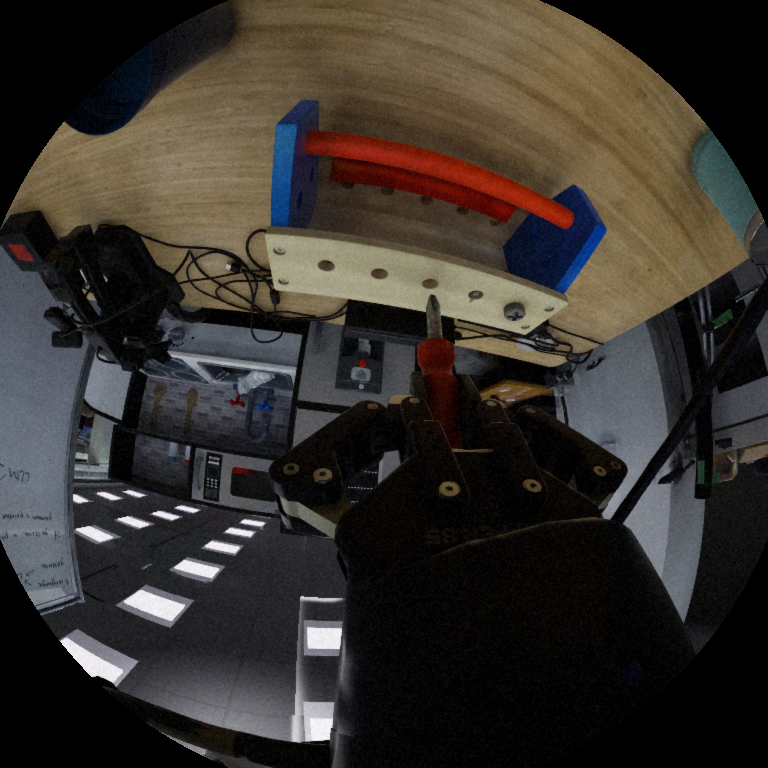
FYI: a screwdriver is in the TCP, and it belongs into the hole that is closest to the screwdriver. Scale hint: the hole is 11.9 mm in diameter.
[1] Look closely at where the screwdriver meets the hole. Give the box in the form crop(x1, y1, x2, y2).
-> crop(370, 250, 470, 350)
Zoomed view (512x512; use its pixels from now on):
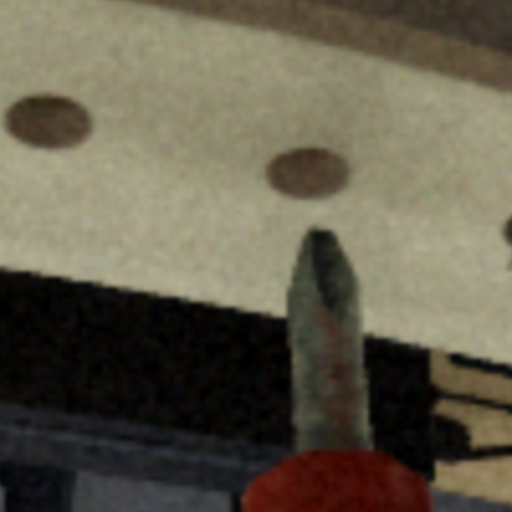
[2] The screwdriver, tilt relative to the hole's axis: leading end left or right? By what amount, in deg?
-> Left, 2 deg
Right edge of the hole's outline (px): [348, 174]
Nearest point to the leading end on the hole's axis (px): [309, 222]
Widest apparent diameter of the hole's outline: 80 px
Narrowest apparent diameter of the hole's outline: 48 px
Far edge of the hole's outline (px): [309, 198]
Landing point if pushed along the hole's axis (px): [317, 189]
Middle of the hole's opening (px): [308, 175]
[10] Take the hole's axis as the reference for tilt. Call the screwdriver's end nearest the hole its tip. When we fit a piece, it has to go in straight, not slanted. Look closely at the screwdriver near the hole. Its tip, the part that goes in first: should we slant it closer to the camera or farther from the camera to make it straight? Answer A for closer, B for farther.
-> A
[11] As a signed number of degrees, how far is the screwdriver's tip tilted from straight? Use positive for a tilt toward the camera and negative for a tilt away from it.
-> -13°
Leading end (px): [318, 236]
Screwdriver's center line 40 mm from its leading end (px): [332, 436]
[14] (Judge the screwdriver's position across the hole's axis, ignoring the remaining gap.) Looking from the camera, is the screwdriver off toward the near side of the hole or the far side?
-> Far side
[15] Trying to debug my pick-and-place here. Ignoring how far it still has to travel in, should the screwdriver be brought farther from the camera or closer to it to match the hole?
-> Closer
